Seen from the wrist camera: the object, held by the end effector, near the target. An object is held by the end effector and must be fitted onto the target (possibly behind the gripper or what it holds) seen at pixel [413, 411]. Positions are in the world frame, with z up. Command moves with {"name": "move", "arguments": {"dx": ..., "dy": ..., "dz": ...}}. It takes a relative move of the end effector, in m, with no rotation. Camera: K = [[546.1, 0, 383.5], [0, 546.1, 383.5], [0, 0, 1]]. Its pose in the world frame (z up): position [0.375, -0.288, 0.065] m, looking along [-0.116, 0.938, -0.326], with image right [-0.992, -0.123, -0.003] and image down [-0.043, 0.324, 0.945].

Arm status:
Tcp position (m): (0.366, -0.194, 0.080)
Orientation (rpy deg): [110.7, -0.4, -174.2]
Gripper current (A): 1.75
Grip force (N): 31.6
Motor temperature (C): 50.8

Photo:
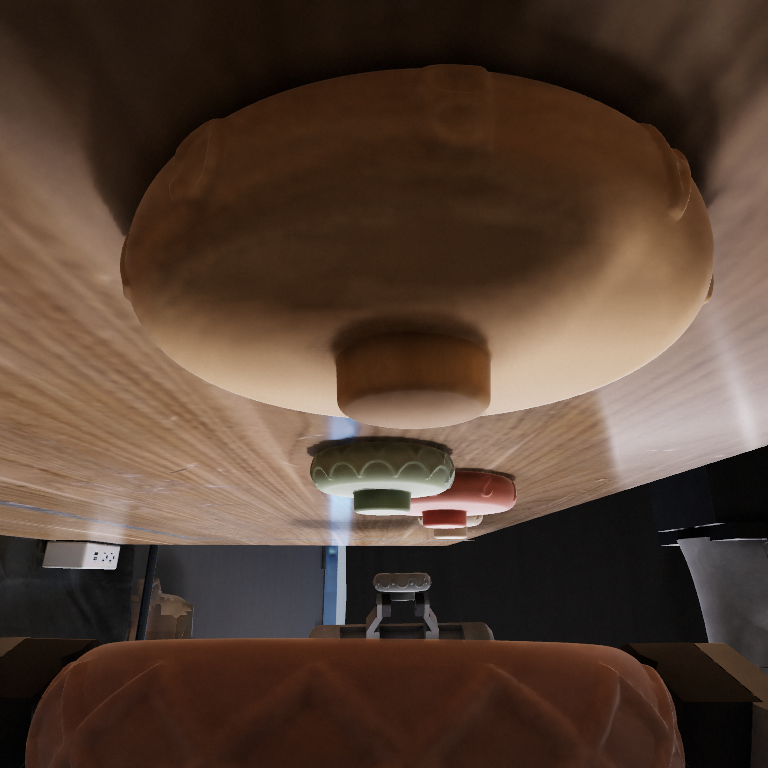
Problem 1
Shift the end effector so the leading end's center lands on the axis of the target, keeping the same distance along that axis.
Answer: {"name": "move", "arguments": {"dx": -0.008, "dy": 0.003, "dz": 0.000}}
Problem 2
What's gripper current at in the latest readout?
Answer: 1.75 A
